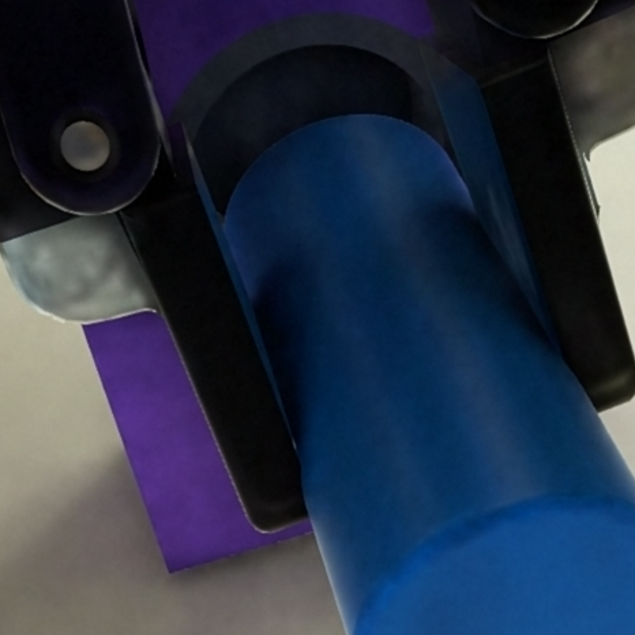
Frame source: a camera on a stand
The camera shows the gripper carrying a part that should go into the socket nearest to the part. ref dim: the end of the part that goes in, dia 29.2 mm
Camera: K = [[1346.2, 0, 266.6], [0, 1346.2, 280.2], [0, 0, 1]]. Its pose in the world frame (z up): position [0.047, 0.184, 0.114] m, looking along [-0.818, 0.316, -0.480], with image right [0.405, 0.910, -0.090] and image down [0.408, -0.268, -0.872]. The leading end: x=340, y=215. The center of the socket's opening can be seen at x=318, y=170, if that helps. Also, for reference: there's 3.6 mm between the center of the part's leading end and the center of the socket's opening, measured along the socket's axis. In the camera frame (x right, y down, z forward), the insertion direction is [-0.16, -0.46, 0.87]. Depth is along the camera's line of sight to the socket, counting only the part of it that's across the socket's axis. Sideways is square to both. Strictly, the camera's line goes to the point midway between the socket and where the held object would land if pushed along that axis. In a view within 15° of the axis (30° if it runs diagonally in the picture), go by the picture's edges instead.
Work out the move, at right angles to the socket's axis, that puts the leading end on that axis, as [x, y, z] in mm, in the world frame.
[-0.4, -1.6, 4.6]

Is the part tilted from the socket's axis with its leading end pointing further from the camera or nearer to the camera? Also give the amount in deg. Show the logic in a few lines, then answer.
Leading end at x=340, y=215
50 mm back along its center line: x=479, y=528
If it were straight, that would be at x=459, y=454
The difference has a component of 81.4 px further from the camera
At about 8.61 px/mm, that's 81.4 / 8.61 = 9.5 mm
Its tail end leans asin(9.5 / 50) = 11° that way, so its leading end points nearer to the camera
Answer: Nearer, 11 deg

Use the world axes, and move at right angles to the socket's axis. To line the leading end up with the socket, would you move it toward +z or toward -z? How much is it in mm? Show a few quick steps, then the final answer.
Move to the right ≈ 0.0 mm, along [0.24, 0.91, 0.34]
Move further from the camera ≈ -4.9 mm, along [0.09, 0.33, -0.94]
z: 0.0 × 0.34 + -4.9 × -0.94 = 4.6 mm
Answer: +z, 4.6 mm

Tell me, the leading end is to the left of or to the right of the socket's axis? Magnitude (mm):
0.0 mm

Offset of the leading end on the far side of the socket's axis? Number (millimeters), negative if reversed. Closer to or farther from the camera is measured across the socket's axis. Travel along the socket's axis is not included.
+4.9

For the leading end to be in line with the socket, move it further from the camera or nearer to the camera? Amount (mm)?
Nearer, 4.9 mm

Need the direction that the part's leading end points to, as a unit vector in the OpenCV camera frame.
[-0.21, -0.61, 0.76]

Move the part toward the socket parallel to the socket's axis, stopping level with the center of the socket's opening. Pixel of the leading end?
x=334, y=202

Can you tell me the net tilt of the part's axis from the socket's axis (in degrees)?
11 deg
